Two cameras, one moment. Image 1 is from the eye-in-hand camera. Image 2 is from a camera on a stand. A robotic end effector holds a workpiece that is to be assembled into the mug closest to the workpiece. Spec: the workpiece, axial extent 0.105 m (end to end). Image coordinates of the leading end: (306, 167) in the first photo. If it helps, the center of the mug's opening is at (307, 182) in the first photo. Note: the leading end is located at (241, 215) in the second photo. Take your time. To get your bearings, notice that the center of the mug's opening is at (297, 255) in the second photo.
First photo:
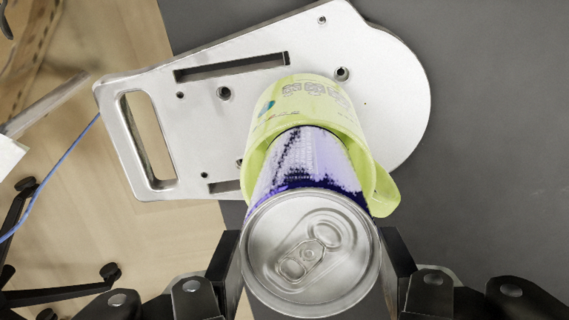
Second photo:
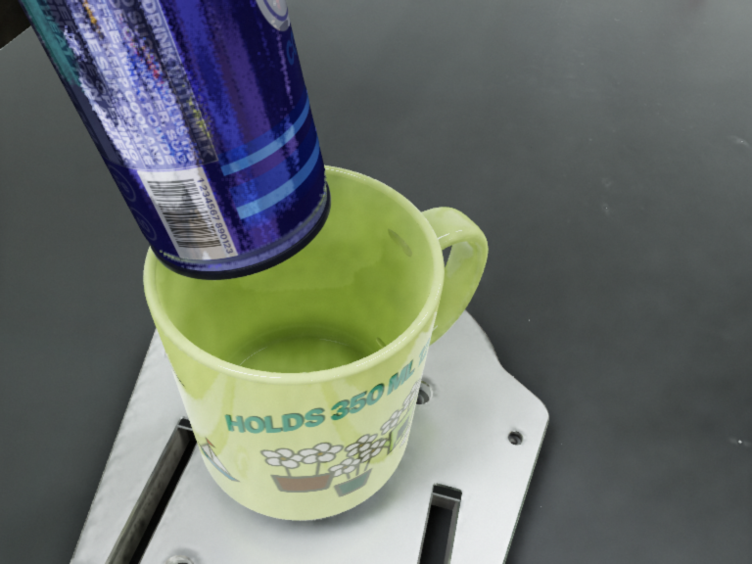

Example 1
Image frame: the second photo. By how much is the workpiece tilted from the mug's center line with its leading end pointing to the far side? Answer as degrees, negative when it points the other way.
-5
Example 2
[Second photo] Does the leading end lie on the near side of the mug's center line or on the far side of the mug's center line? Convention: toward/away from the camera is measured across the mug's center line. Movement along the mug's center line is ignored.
far side
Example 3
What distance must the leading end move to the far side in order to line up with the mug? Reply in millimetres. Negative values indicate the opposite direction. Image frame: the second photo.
-8.3
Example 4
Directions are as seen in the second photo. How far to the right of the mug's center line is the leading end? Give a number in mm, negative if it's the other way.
-14.7
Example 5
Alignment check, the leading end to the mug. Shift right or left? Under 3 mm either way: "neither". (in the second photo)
right
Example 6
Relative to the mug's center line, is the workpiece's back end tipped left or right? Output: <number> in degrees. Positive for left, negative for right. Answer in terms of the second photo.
10
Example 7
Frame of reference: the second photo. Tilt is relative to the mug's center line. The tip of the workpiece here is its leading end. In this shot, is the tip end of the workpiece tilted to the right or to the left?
It's tilted to the right.
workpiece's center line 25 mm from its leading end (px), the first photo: (307, 181)
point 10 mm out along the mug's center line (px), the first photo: (308, 191)
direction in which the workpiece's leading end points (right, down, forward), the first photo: [0.04, -0.29, 0.96]
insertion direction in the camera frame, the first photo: [0.01, -0.48, 0.88]
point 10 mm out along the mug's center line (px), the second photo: (296, 230)
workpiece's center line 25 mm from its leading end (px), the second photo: (213, 139)
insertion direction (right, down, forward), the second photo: [-0.06, 0.66, 0.75]
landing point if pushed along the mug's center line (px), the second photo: (244, 239)
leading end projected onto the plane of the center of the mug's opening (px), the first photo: (306, 159)
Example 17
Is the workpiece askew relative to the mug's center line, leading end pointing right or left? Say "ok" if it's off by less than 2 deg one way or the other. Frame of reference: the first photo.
ok
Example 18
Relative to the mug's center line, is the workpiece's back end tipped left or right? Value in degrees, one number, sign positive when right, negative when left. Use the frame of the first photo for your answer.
-1
